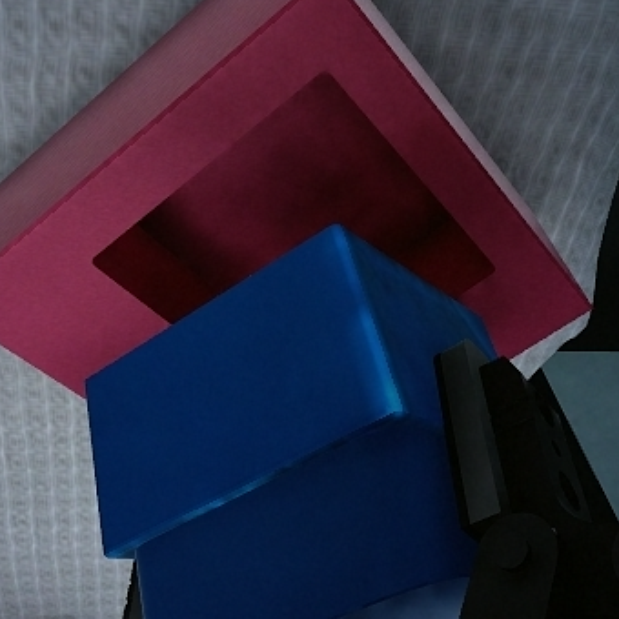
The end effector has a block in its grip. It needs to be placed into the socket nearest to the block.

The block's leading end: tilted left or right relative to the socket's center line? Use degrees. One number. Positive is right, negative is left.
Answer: -6
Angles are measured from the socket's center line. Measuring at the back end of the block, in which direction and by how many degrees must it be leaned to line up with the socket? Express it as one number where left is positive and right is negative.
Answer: +6°
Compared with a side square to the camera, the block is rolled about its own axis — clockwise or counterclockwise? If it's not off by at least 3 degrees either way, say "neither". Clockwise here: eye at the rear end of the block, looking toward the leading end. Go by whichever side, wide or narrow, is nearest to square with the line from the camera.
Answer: Counterclockwise
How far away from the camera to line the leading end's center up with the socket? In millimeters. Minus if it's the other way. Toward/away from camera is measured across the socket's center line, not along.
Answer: -7.6
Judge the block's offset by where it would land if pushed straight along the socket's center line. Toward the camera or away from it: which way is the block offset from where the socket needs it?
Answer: Away
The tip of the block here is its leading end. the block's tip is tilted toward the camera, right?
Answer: yes
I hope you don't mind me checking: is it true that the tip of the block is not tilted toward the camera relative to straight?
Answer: No
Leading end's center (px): (297, 348)
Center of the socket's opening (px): (302, 266)
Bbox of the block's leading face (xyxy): [80, 221, 484, 429]
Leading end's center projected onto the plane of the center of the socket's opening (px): (289, 293)
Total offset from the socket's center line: 8.5 mm
